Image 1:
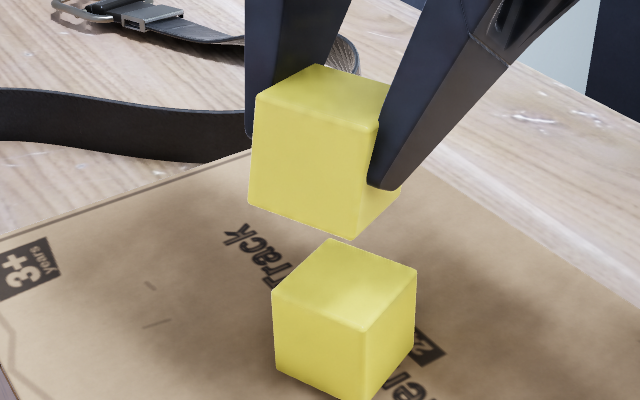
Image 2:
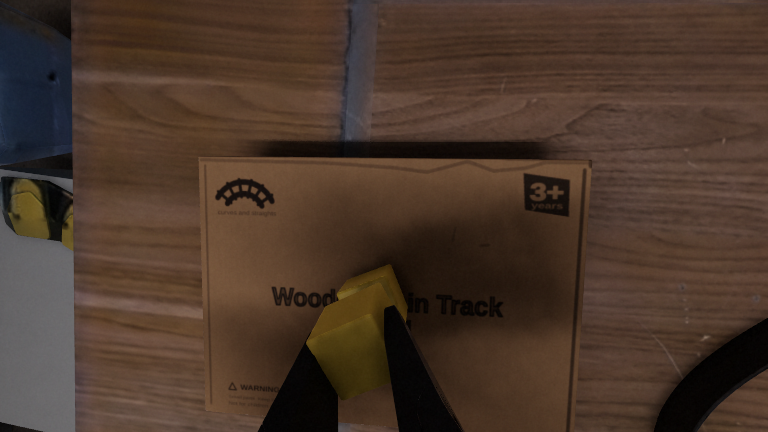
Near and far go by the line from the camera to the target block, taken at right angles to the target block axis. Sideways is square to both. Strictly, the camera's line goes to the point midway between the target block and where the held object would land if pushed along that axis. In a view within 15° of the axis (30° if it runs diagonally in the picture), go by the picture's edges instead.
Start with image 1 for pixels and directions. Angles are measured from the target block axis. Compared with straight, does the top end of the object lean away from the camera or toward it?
away
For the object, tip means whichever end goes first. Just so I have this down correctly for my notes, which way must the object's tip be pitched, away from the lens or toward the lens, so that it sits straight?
Away
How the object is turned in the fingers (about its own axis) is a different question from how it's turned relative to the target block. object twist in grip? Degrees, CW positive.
-6°
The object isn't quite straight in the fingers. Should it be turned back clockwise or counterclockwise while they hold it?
It should be turned back clockwise, 6 degrees.
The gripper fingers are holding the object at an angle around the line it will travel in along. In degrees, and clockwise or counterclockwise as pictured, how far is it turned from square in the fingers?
6 degrees, counterclockwise
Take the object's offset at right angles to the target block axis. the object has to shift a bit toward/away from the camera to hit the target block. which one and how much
away, 0.8 mm
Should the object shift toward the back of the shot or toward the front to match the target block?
Toward the back
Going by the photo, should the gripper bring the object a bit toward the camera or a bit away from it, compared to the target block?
A bit away from the camera, 0.8 mm.
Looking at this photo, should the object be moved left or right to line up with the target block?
It should be moved right.
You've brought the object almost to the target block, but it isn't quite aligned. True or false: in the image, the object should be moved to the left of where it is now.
False
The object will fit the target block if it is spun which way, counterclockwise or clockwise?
clockwise
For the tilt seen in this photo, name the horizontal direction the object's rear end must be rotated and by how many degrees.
Left, 8°
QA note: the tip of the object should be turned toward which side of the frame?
Right
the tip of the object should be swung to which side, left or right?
right
